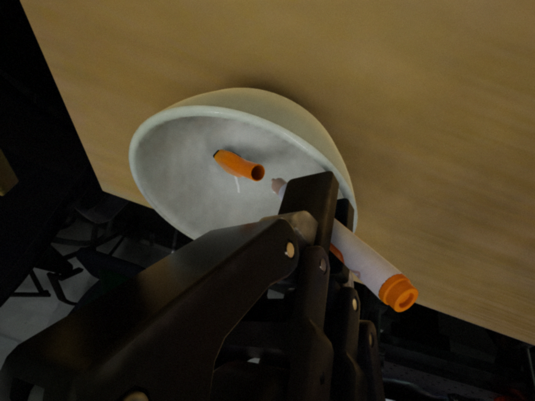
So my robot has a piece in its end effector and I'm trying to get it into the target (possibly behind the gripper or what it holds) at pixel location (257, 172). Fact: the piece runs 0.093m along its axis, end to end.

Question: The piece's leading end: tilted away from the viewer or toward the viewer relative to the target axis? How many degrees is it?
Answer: 5° away

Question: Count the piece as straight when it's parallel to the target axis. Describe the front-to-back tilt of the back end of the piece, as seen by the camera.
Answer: Leaning toward the camera

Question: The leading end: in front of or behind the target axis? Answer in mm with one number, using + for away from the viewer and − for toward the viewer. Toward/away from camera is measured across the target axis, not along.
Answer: -2.8

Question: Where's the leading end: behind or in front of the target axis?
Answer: in front
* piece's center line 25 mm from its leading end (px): [294, 199]
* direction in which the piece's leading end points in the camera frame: [-0.39, -0.43, 0.81]
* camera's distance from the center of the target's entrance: 17.9 cm
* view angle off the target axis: 33°
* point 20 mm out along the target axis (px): [276, 179]
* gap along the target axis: 20.1 mm
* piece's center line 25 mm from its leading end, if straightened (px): [302, 190]
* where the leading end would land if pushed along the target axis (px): [253, 172]
